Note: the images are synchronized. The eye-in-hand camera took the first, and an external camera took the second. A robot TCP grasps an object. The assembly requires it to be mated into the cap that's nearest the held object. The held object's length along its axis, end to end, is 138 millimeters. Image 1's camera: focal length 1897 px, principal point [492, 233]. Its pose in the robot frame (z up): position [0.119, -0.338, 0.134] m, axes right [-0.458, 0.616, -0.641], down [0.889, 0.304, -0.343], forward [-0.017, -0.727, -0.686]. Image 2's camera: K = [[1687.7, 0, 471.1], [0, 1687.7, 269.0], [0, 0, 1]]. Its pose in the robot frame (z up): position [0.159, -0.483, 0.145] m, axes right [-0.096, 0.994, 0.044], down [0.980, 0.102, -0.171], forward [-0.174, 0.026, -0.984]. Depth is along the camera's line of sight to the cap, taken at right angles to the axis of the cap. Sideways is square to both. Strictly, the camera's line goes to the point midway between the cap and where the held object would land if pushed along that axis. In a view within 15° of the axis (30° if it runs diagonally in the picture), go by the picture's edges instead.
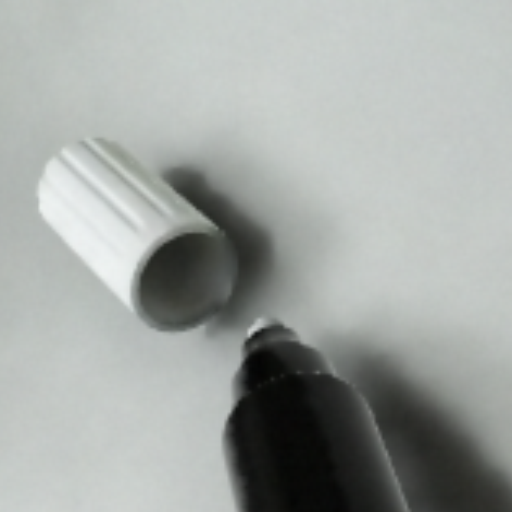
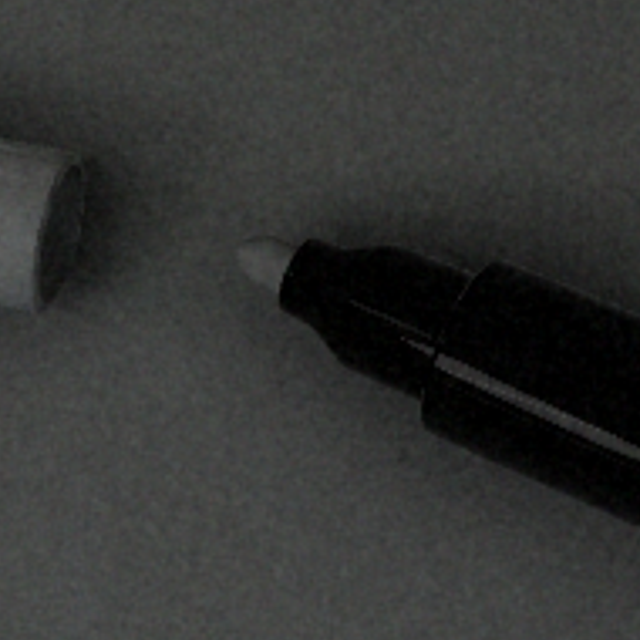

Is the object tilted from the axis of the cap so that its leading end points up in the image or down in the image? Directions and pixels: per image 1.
up
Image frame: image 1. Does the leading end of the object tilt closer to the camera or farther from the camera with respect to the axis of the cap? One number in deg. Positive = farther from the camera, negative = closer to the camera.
10
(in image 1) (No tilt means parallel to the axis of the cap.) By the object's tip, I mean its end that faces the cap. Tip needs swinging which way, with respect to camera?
Toward the camera.
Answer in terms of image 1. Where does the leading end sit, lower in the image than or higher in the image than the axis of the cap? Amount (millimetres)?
higher, 2.3 mm
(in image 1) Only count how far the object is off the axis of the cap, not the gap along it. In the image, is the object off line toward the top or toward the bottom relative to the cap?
Toward the top
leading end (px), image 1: [263, 322]
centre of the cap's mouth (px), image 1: [186, 280]
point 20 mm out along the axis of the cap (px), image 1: [271, 360]
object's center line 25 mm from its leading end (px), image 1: [305, 458]
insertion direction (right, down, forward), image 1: [-0.56, -0.40, 0.72]
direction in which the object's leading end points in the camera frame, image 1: [-0.26, -0.48, 0.84]
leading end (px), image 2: [237, 248]
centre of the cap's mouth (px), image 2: [61, 234]
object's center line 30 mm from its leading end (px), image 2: [565, 388]
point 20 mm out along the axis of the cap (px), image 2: [300, 284]
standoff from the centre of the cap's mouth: 14.1 mm
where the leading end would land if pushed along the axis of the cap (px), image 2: [70, 213]
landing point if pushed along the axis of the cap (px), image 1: [203, 268]
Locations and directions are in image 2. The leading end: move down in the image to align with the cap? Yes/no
yes
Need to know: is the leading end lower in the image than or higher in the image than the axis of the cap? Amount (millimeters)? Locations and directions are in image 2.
higher, 1.8 mm
